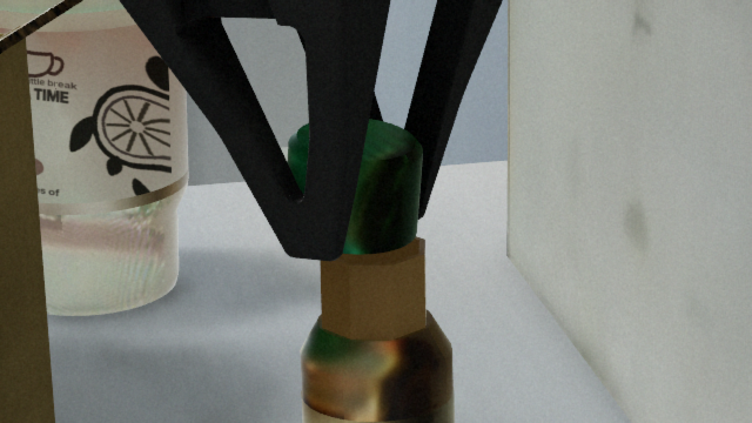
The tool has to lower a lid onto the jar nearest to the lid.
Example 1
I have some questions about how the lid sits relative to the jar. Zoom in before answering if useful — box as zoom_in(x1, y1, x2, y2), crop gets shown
zoom_in(230, 110, 500, 380)
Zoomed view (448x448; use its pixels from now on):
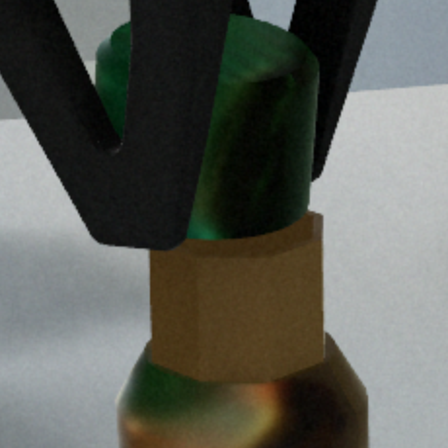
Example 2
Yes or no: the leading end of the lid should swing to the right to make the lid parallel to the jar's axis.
yes
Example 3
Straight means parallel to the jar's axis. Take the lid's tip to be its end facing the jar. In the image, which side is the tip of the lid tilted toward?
Left
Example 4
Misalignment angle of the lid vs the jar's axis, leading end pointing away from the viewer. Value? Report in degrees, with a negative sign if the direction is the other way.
+4
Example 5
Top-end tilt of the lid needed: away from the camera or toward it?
The top end needs tilting 4° away from the camera.
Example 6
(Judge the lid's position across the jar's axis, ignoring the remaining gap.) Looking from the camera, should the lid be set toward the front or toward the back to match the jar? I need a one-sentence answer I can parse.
It should be set toward the back.
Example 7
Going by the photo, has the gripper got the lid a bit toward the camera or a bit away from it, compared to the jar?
A bit toward the camera, 3.2 mm.
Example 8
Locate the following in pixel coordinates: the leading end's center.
(199, 195)
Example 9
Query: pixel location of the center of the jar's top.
(235, 226)
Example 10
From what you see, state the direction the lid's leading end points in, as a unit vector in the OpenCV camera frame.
[-0.08, 0.92, 0.39]
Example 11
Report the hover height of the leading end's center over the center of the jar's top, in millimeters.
6.1 mm
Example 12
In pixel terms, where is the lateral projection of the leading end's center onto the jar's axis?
(234, 186)
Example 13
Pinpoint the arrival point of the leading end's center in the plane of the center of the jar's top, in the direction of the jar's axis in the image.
(200, 234)
